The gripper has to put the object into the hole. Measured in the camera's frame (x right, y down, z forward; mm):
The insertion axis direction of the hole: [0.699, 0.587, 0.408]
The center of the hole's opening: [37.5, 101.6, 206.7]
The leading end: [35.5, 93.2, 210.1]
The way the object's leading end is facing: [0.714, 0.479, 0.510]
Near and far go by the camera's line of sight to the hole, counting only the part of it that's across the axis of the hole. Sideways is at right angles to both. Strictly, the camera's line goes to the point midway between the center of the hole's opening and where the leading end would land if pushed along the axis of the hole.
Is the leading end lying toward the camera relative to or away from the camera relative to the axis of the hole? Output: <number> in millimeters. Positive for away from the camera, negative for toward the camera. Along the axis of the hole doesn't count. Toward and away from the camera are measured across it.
+3.9

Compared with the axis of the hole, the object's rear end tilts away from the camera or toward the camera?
toward

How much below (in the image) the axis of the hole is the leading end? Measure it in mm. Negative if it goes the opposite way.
-6.8

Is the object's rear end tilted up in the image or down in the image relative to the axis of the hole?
down
